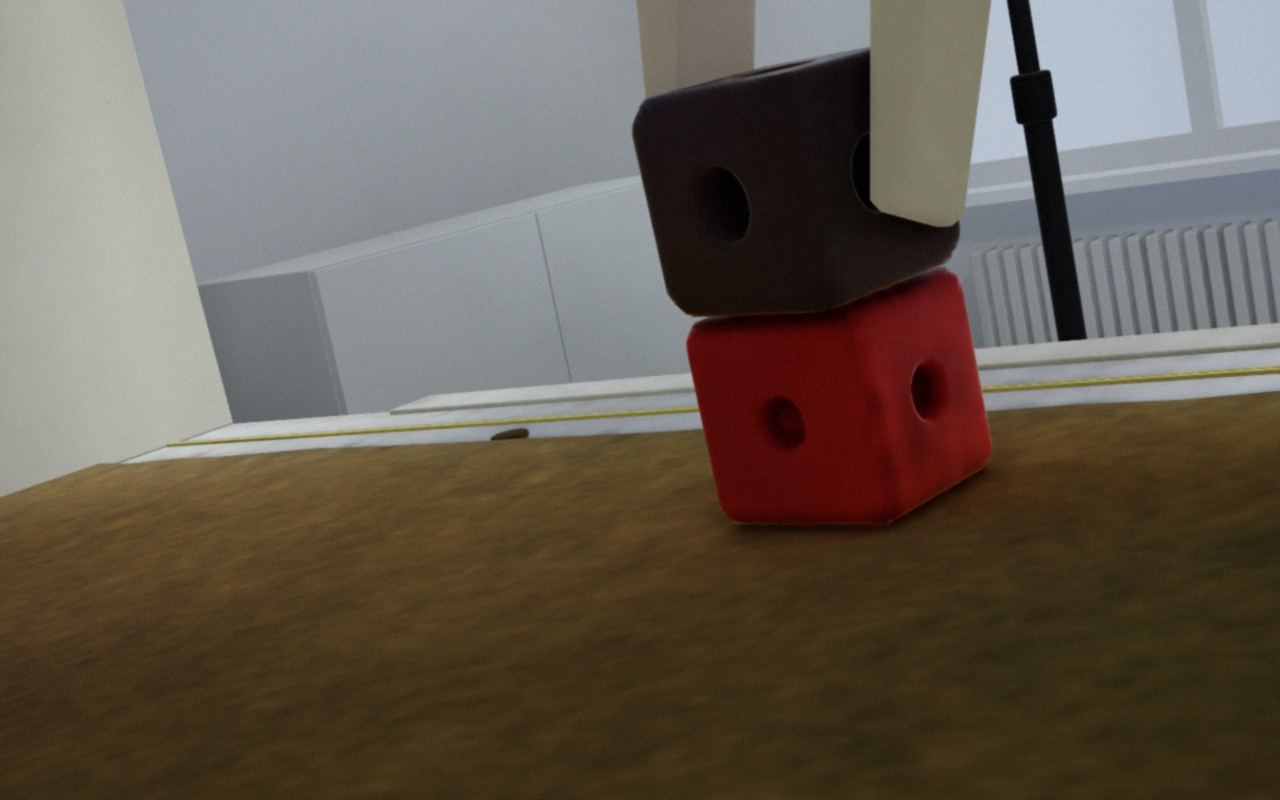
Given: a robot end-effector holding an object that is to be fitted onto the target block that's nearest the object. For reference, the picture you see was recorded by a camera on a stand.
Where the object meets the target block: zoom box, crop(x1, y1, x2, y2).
crop(530, 0, 1090, 560)
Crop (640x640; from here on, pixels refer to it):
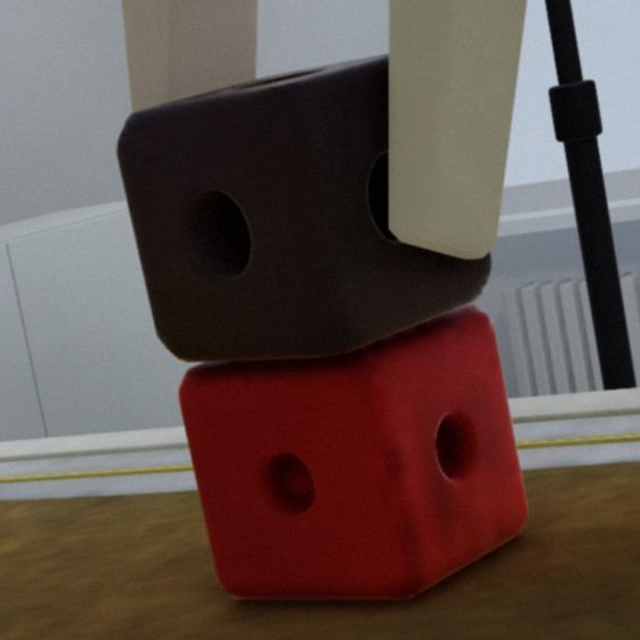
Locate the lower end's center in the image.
x=329, y=331
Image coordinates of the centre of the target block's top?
x=332, y=333
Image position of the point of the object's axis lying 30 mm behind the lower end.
x=284, y=111
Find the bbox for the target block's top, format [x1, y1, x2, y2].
[172, 300, 491, 367]
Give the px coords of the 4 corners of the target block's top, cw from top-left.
x=172, y=367, x=305, y=319, x=491, y=300, x=365, y=350
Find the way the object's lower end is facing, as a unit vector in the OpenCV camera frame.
[0.22, 0.96, 0.20]
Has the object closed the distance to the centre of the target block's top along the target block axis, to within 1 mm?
yes
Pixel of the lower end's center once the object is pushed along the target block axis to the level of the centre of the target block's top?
x=331, y=338
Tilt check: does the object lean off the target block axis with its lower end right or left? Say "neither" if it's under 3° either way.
neither
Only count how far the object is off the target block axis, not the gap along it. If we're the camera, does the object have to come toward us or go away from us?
away from us
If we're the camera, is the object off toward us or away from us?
toward us
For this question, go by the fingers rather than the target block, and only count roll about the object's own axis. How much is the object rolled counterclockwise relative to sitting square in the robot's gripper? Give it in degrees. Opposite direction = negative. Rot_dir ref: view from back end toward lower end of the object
-9
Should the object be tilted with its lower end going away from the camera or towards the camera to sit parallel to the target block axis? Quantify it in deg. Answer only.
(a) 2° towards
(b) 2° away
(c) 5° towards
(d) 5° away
a
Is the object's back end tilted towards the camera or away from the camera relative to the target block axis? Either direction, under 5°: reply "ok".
ok
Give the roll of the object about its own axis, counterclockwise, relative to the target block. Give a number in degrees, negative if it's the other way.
-8
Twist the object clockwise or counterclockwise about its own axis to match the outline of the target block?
counterclockwise
